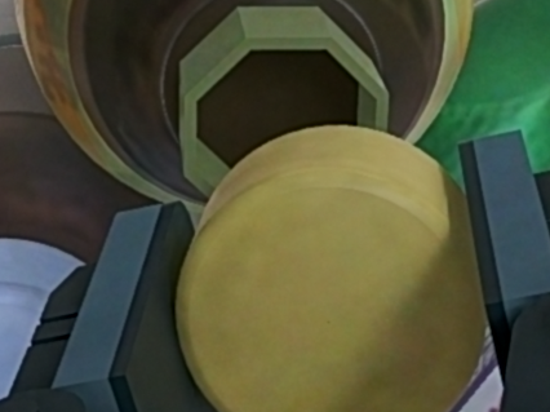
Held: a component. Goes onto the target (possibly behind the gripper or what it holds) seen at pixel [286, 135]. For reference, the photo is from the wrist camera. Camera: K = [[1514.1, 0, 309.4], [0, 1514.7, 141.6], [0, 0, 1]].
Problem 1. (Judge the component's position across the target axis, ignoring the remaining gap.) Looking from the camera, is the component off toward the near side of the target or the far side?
Far side
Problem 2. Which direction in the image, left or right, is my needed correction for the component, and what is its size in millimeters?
Left, 1.6 mm
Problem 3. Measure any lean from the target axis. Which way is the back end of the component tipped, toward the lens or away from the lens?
Toward the lens
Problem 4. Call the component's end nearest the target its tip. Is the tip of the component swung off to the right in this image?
Yes.
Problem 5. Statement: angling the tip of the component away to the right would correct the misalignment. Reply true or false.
false
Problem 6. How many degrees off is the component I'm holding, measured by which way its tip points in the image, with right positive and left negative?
9.3°
